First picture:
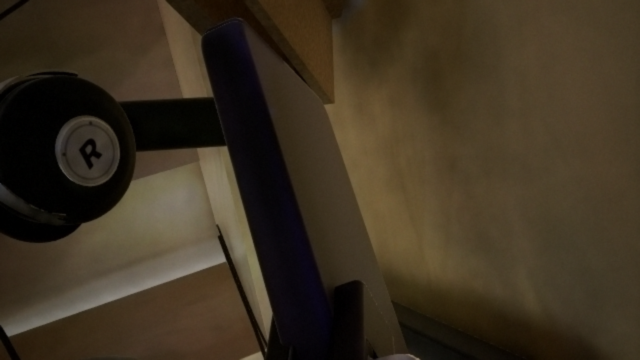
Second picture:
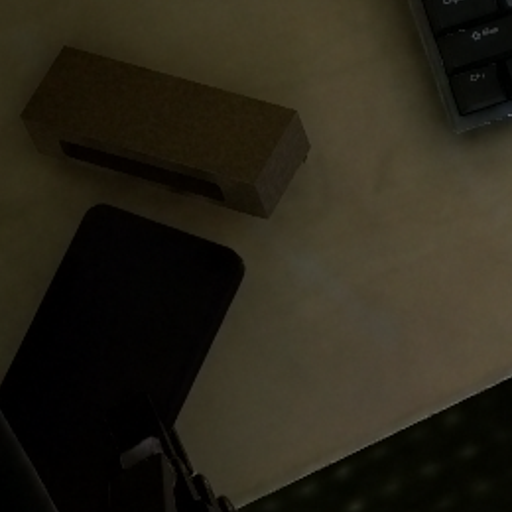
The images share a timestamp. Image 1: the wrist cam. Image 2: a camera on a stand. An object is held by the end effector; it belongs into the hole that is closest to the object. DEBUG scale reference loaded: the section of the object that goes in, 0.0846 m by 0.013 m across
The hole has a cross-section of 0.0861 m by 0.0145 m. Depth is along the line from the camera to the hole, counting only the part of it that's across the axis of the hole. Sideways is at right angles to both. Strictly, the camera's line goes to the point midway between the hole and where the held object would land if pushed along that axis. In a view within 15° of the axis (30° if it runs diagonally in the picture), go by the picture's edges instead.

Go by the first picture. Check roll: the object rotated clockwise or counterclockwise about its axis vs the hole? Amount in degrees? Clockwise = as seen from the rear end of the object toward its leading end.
Counterclockwise, 1°
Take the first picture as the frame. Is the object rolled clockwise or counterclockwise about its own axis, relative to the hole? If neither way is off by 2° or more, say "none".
none
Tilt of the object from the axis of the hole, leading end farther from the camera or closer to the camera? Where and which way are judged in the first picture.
Farther
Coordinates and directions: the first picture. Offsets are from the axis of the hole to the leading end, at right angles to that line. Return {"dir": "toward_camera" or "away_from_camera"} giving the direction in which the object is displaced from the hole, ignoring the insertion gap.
{"dir": "toward_camera"}
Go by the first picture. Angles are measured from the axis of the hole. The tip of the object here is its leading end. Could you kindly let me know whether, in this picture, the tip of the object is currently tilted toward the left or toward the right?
The tip is tilted toward the left.
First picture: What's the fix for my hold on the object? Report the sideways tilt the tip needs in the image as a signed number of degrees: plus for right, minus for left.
16°
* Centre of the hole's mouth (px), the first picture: (262, 51)
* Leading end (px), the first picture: (270, 68)
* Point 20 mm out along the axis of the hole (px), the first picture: (262, 102)
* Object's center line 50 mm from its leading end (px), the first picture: (316, 213)
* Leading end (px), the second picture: (171, 227)
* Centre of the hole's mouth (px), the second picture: (140, 169)
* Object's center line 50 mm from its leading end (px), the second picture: (123, 327)
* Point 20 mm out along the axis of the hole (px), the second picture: (120, 204)
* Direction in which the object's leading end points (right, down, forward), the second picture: [0.40, -0.89, 0.23]
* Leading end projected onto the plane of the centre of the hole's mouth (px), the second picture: (189, 197)
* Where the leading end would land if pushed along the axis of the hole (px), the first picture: (270, 17)
